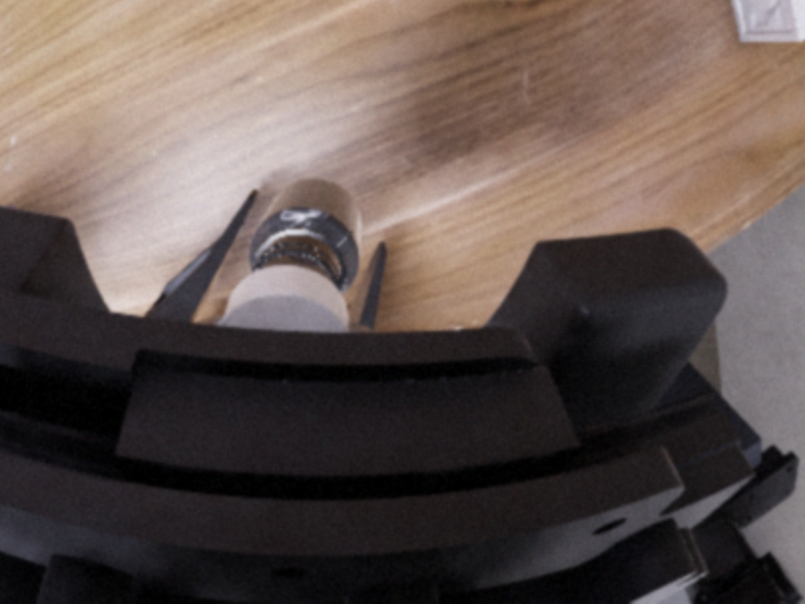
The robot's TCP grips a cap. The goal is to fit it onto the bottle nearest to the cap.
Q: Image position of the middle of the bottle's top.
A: (293, 290)
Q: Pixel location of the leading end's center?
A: (287, 317)
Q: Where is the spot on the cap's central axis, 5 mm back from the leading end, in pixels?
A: (286, 325)
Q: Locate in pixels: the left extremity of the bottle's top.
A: (249, 277)
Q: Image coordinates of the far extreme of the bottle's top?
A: (282, 326)
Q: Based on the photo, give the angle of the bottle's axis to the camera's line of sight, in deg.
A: 28.2 degrees
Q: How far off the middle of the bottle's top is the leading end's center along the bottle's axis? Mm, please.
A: 30.1 mm
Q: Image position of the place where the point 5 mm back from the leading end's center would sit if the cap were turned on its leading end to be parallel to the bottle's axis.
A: (284, 325)
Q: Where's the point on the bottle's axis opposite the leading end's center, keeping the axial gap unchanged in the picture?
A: (280, 332)
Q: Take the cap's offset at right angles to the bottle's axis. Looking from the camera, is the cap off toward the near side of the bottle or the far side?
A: Near side
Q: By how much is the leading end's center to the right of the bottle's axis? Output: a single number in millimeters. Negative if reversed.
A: 0.6
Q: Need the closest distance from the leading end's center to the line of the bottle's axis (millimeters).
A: 6.2 mm
